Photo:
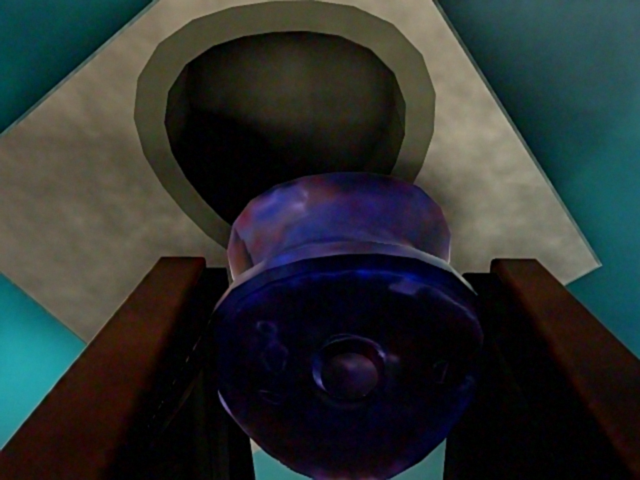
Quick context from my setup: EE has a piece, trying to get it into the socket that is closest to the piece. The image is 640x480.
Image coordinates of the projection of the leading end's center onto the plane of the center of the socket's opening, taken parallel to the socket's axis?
[338, 236]
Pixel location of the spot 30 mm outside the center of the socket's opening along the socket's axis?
[269, 308]
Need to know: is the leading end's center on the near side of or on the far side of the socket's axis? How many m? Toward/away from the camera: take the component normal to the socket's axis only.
Far side, 0.012 m
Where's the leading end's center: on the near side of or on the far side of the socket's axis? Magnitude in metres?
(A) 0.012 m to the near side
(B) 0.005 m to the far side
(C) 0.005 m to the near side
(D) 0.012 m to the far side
D
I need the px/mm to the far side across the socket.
8.5
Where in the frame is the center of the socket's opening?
[287, 143]
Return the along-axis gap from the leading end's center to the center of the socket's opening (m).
0.006 m
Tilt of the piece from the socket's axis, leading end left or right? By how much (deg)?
0 degrees
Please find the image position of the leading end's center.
[340, 264]
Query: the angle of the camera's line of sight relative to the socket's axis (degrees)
22 degrees
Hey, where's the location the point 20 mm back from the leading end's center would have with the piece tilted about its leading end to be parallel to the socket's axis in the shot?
[346, 393]
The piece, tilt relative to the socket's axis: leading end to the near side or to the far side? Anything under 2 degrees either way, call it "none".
Far side
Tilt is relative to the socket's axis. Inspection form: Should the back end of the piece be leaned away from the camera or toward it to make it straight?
The back end should be leaned 7° away from the camera.
